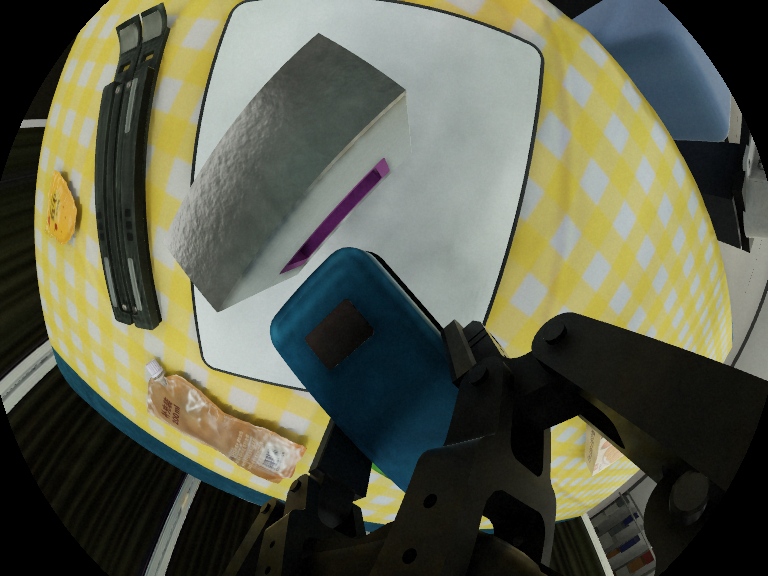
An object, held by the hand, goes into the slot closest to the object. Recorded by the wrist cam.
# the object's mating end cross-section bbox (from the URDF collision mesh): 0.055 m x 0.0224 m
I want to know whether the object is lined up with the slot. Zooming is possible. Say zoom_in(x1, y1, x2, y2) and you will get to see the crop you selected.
zoom_in(60, 90, 460, 490)
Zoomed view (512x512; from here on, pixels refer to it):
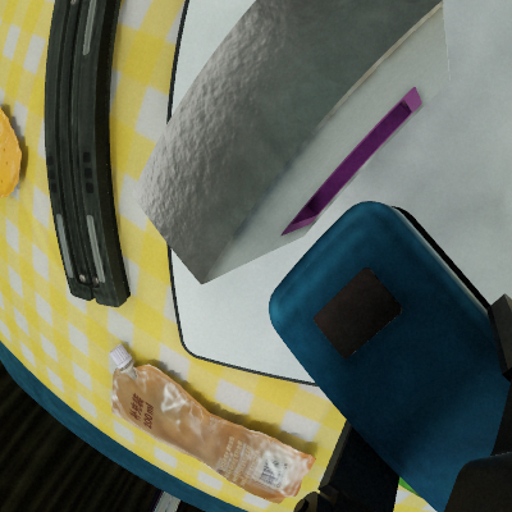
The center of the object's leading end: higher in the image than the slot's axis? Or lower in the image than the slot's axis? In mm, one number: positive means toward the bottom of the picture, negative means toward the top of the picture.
+27.1
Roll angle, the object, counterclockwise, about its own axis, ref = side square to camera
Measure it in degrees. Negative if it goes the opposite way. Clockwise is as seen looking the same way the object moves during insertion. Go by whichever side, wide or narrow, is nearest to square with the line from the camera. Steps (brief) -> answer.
Across its leading end, its midline runs from (285, 291) to (369, 201)
Square to the camera, that would run from (272, 291) to (376, 208)
So it's rolled about 25° counterclockwise
Answer: +25
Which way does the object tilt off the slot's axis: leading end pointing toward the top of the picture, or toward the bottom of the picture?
up
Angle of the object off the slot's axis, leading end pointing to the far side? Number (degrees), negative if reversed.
+12
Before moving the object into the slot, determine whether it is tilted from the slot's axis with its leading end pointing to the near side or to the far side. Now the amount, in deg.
far side, 12 degrees
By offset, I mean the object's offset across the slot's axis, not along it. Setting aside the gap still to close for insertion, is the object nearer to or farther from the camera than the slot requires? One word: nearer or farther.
nearer
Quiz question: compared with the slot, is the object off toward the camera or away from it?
Toward it
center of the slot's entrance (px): (353, 164)
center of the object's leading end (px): (323, 249)
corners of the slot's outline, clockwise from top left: (403, 99), (412, 111), (316, 216), (290, 225)
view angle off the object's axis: 72 degrees
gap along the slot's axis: 14.8 mm
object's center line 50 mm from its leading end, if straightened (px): (433, 354)
